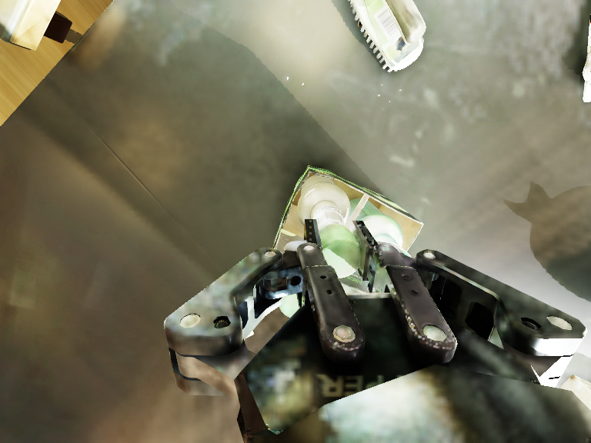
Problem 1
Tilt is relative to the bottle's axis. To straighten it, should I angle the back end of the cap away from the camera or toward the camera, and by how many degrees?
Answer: Toward the camera, 7 degrees

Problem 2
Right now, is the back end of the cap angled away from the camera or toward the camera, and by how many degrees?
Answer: Away from the camera, 7 degrees

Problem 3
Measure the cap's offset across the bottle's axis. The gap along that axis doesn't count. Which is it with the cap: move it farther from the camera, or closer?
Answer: Move it closer to the camera, 1.5 mm.

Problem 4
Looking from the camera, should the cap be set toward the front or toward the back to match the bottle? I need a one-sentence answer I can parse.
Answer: It should be set toward the front.
